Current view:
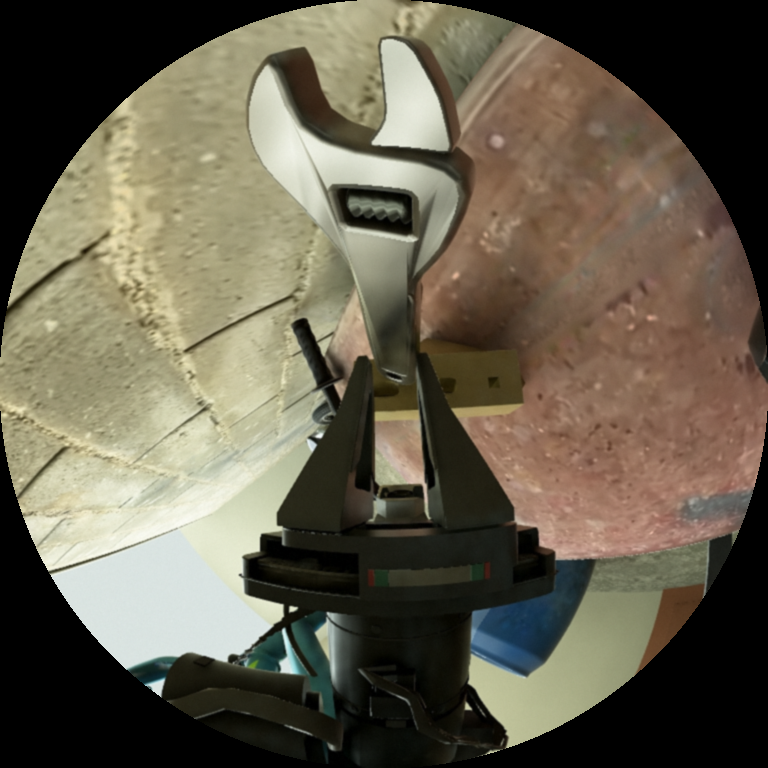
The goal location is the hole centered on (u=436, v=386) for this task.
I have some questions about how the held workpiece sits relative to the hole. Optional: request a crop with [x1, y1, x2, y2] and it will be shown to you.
[320, 260, 500, 440]
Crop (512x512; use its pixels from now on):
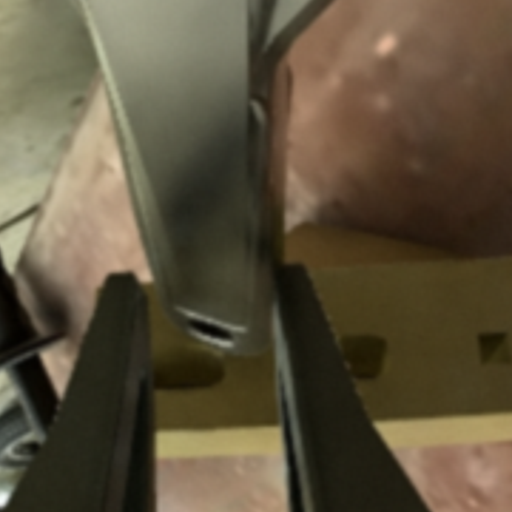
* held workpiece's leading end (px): [222, 338]
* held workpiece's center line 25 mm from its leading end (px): [218, 296]
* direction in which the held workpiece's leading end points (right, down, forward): [0.08, 0.28, 0.96]
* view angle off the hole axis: 14°
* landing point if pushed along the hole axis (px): [230, 352]
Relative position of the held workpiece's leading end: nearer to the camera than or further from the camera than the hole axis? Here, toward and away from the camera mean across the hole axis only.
further
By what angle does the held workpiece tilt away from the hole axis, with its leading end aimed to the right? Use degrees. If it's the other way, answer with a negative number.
-8
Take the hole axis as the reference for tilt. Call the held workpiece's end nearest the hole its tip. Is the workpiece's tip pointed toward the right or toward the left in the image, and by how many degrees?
Toward the left, 8°
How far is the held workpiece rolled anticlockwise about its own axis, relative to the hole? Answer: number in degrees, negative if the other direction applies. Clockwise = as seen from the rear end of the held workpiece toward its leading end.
-21
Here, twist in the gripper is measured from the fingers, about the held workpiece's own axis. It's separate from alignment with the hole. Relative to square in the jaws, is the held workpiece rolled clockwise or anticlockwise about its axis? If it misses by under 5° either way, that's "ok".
clockwise
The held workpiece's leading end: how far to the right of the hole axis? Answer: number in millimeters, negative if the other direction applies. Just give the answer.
-21.3
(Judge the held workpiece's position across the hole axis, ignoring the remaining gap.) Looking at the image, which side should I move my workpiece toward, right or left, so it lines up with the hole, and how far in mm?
Right, 21.3 mm
